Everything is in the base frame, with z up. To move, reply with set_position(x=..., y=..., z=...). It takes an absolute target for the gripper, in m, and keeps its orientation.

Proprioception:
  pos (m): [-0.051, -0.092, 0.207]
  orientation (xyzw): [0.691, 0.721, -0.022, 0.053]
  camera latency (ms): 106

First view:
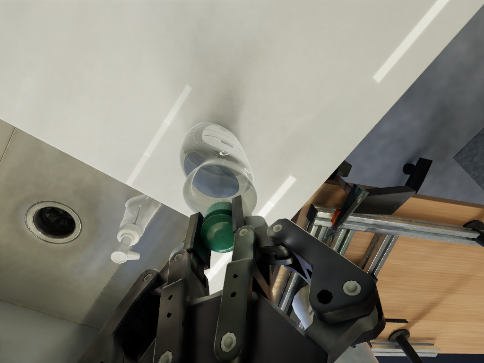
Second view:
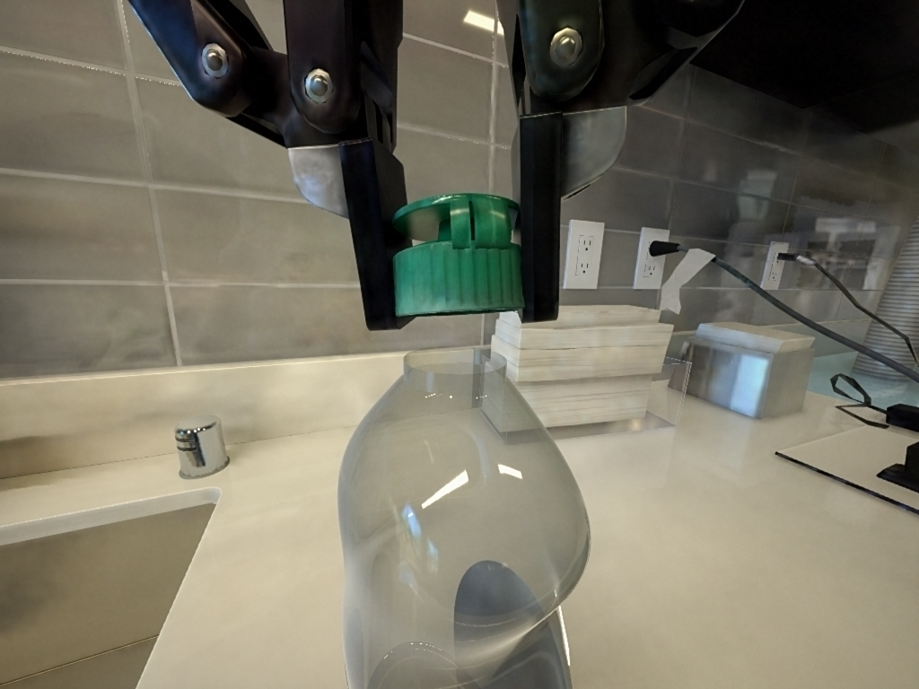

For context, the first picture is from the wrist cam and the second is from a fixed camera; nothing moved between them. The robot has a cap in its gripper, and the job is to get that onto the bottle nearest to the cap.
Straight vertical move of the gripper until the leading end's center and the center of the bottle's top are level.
set_position(x=-0.051, y=-0.092, z=0.193)

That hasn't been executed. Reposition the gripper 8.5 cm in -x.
set_position(x=-0.136, y=-0.092, z=0.207)

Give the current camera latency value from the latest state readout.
106 ms
